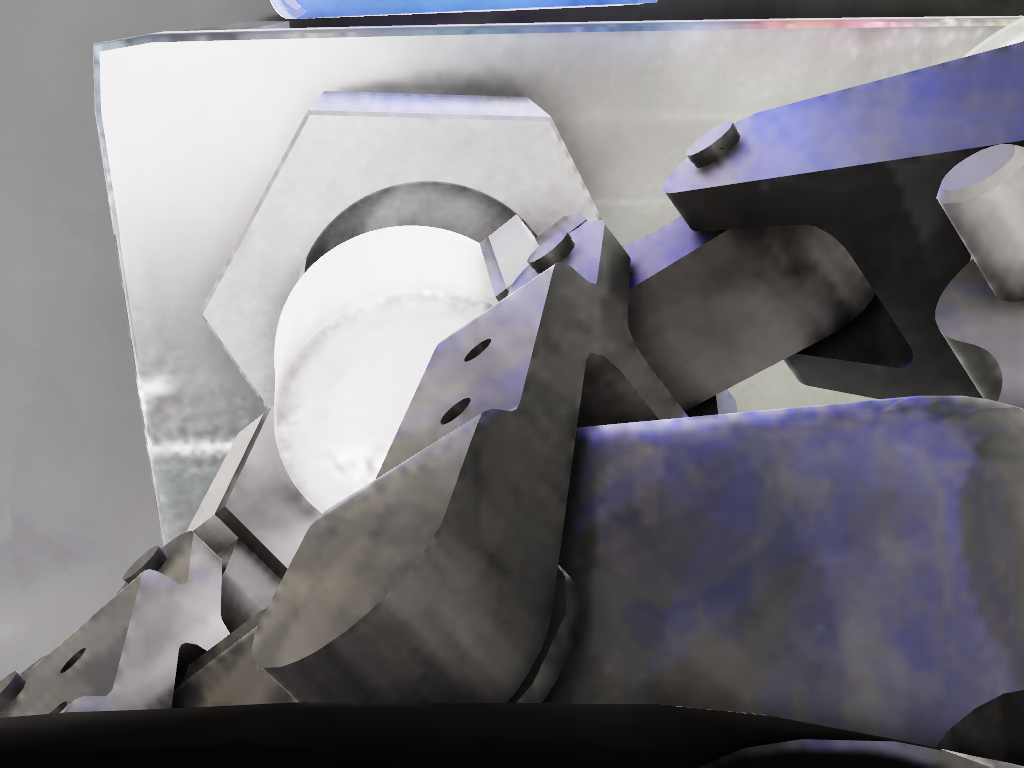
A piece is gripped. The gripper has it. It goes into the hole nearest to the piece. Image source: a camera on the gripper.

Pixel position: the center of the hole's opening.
(429, 315)
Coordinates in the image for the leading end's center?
(410, 352)
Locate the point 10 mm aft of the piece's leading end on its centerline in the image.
(415, 381)
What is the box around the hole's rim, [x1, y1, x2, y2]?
[295, 181, 561, 436]
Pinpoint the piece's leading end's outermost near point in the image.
(404, 225)
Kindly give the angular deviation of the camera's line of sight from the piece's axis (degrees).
25.1°
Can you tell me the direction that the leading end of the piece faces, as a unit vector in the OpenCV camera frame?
[-0.16, -0.45, 0.88]
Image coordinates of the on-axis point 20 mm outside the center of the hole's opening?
(433, 359)
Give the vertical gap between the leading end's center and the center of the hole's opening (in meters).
0.0050 m
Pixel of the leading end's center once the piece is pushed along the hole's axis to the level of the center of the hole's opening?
(410, 342)
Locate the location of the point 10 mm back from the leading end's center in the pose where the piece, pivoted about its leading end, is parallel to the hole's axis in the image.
(410, 376)
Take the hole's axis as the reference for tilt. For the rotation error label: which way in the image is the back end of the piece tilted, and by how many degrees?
Right, 3.6°
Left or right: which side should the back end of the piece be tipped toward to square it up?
Left
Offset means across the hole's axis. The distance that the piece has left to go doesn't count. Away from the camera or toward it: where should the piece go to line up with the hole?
Toward it
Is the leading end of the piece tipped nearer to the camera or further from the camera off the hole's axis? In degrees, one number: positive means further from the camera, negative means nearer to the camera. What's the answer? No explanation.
-5.1
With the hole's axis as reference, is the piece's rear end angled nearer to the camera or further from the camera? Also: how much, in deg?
Further, 5.1°
